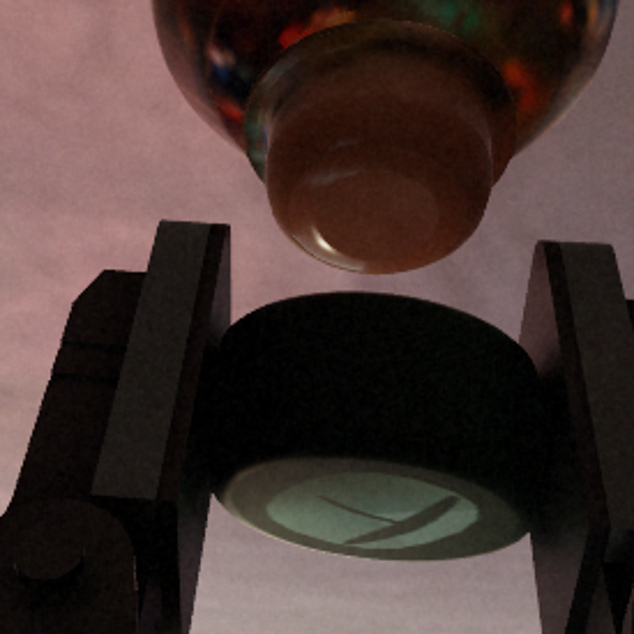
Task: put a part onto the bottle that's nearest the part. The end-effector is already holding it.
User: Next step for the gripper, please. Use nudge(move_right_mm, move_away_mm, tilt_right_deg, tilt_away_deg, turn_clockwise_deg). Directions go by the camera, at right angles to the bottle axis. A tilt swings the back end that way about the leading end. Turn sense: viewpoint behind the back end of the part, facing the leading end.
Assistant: nudge(0.3, 4.1, 2, -15, 0)
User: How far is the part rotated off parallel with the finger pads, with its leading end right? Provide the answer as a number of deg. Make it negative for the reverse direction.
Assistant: 1
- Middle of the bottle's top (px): [378, 217]
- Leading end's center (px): [376, 357]
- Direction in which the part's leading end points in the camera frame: [0.09, -0.84, 0.54]
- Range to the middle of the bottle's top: 15.1 cm
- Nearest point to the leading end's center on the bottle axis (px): [378, 384]
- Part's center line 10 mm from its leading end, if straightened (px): [376, 441]
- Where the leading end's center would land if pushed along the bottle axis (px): [375, 190]
